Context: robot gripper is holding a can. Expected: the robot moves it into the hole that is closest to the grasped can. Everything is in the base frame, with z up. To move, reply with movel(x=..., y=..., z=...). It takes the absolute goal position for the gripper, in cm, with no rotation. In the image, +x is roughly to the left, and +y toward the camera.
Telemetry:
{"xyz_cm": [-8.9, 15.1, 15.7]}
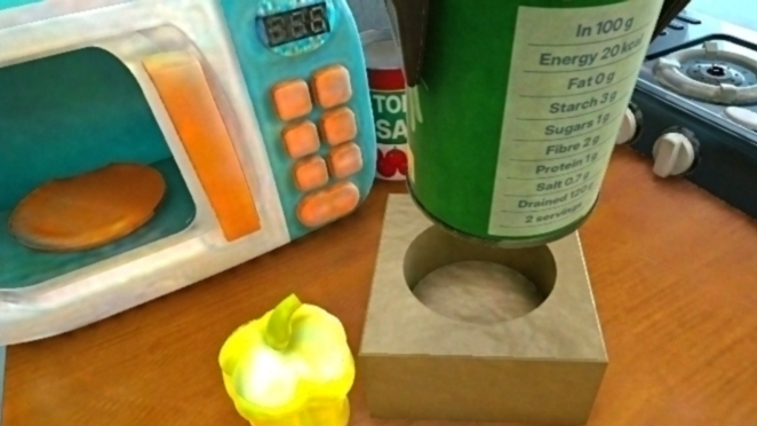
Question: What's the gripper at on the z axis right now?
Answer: 15.7 cm

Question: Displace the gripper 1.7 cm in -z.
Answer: movel(x=-8.9, y=15.1, z=14.0)

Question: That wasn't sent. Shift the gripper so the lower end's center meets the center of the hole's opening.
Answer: movel(x=-8.3, y=13.5, z=9.7)
